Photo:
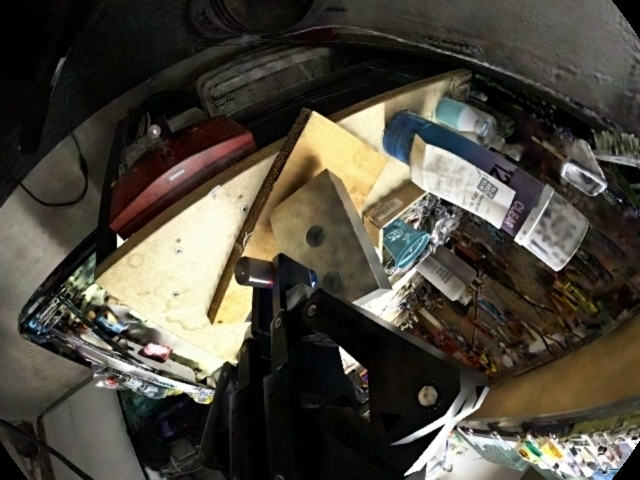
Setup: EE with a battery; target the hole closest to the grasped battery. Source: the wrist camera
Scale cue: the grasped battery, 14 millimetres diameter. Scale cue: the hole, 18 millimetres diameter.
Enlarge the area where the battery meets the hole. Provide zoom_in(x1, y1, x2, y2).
zoom_in(230, 230, 380, 380)
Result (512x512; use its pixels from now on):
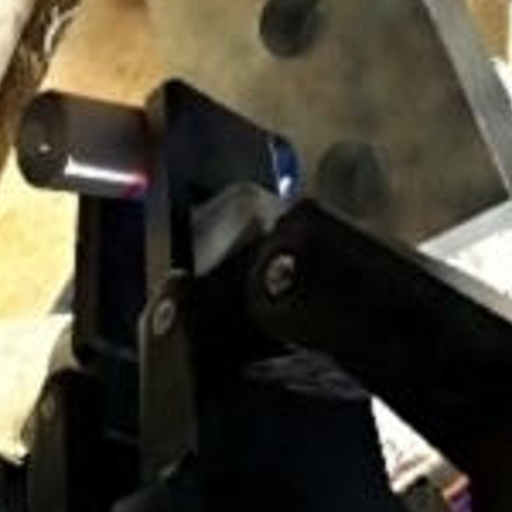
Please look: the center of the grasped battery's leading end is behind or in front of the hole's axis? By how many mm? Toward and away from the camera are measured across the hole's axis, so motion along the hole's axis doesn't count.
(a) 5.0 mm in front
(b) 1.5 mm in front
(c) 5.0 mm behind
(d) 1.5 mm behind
a
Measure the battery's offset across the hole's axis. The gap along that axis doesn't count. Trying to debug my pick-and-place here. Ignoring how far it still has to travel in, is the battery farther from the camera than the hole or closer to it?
Closer
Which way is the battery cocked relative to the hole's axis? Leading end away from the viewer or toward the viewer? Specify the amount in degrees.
4 deg toward
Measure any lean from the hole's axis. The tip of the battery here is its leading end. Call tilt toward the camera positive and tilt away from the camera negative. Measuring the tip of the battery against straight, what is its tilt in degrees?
+4°
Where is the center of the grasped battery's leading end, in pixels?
(269, 171)
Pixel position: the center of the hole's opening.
(349, 181)
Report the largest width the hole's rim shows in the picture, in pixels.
84
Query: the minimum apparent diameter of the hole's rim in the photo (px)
72
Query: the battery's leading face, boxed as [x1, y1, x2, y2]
[240, 132, 300, 211]
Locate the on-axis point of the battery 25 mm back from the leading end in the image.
(165, 157)
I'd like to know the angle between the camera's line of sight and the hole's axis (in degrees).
32
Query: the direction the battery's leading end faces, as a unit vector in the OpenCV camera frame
[0.61, 0.20, 0.76]
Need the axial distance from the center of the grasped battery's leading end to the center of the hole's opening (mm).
35.4
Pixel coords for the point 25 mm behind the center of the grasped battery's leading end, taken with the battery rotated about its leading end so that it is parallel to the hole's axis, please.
(173, 159)
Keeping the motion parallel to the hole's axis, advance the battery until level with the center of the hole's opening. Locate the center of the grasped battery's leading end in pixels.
(370, 183)
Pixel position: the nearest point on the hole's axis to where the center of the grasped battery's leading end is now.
(247, 168)
